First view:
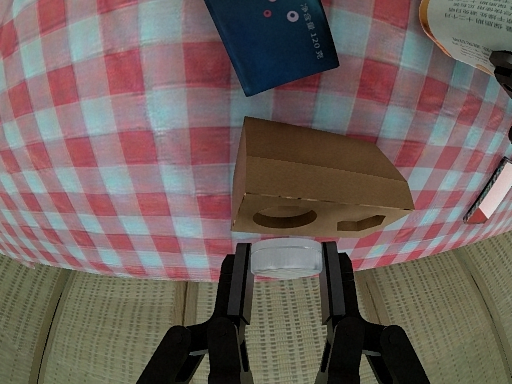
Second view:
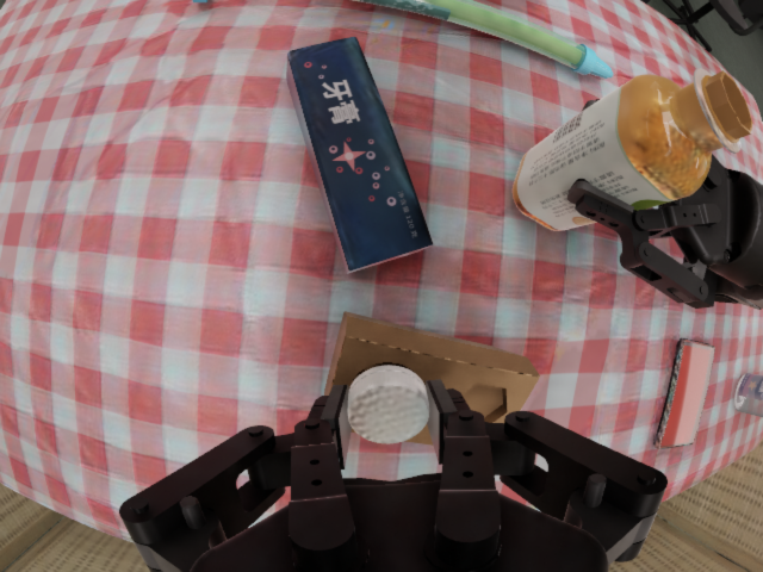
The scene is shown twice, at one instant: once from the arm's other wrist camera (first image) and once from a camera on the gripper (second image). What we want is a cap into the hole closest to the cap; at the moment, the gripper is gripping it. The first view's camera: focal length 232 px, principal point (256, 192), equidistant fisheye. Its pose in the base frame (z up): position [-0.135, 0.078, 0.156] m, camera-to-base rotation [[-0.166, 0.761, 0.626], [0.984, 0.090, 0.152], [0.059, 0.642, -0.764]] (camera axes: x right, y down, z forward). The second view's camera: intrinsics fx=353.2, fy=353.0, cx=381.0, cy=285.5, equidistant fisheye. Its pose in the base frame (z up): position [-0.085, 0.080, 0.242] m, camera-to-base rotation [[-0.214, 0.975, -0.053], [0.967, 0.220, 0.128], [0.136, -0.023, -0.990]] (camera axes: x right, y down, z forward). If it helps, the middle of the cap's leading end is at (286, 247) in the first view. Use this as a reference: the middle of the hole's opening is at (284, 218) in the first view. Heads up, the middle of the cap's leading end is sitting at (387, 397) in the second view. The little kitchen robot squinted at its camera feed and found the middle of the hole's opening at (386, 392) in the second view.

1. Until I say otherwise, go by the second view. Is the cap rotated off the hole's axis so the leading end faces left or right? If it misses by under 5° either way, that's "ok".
ok
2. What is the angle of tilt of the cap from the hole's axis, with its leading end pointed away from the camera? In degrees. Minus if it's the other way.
2
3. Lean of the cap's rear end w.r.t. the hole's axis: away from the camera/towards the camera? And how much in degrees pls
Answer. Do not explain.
2° towards
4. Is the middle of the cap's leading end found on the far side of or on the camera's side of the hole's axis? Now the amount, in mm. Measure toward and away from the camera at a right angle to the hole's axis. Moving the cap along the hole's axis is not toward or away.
14.0 mm to the camera's side
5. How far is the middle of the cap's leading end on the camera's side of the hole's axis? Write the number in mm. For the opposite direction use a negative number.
14.0
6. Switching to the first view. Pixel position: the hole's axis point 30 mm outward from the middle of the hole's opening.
(286, 269)
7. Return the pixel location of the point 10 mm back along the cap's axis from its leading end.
(286, 267)
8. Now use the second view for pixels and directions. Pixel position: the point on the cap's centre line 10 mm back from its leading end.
(388, 411)
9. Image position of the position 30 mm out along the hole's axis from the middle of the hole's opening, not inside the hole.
(389, 432)
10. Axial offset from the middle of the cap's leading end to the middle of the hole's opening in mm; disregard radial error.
20.9 mm
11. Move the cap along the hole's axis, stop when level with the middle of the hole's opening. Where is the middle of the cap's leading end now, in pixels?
(385, 371)
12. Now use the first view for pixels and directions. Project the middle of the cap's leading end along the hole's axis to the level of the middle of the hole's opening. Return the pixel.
(285, 209)
